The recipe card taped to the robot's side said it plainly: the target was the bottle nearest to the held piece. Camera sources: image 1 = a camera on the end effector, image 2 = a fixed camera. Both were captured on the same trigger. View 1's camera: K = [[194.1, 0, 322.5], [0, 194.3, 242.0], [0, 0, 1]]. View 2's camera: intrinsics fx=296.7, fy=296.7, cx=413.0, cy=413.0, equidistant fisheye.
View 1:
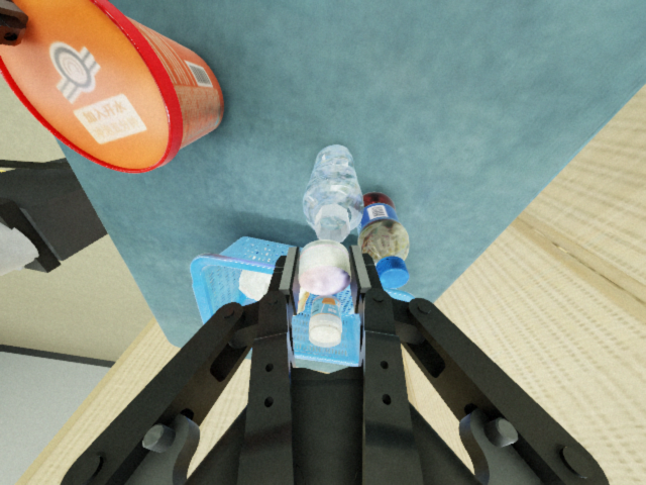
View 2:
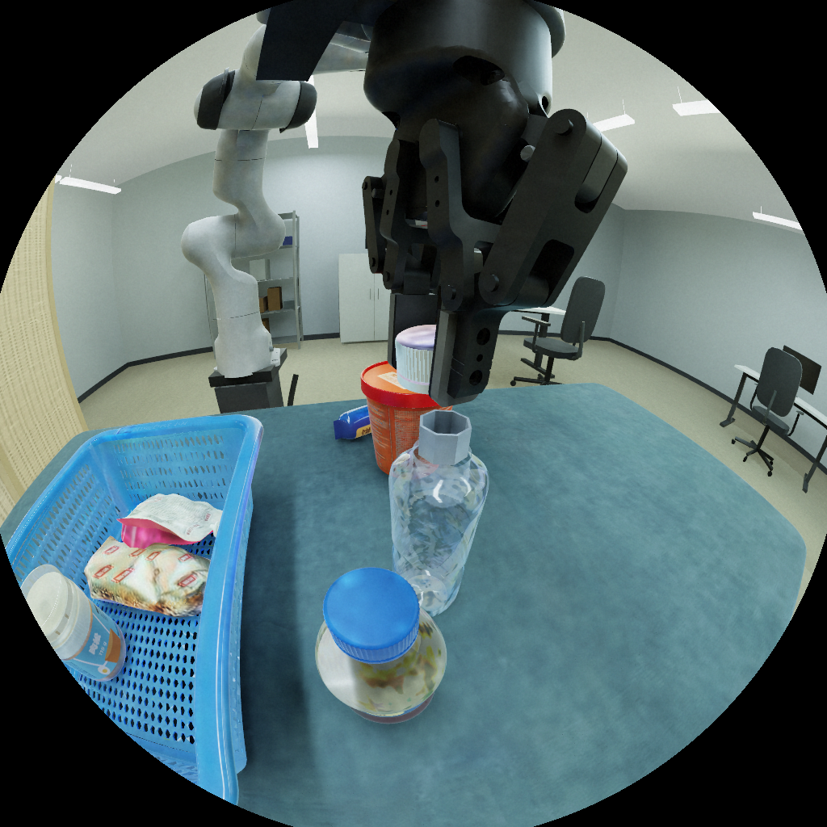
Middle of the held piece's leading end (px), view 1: [324, 256]
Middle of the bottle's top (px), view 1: [332, 229]
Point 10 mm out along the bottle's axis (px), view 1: [331, 237]
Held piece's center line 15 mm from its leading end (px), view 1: [324, 275]
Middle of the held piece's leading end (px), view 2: [432, 376]
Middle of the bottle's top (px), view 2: [445, 421]
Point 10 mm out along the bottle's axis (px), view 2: [447, 403]
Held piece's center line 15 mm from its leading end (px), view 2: [431, 346]
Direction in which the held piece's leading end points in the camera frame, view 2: [0.05, 0.81, 0.58]
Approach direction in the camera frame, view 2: [-0.03, 0.88, 0.47]
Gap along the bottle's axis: 23 mm
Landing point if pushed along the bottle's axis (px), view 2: [429, 420]
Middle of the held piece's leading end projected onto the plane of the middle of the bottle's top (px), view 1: [325, 236]

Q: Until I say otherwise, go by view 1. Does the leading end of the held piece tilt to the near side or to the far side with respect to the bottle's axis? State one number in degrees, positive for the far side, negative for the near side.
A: -7

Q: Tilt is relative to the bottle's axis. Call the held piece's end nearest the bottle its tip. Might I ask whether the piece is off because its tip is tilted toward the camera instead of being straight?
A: Yes

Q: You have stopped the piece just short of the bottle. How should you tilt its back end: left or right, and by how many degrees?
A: Left, 5°

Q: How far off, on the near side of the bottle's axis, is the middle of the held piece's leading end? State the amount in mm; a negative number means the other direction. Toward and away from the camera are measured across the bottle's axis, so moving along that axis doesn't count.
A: -6

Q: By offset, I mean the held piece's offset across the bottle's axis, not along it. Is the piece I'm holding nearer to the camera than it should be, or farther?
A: It's farther than it should be.

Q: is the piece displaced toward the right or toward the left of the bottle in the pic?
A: toward the left

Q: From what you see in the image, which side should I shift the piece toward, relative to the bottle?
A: The right

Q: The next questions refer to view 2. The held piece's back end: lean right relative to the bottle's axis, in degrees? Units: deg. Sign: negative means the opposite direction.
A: -4

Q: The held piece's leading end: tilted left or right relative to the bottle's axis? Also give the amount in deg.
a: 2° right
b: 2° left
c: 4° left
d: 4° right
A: d
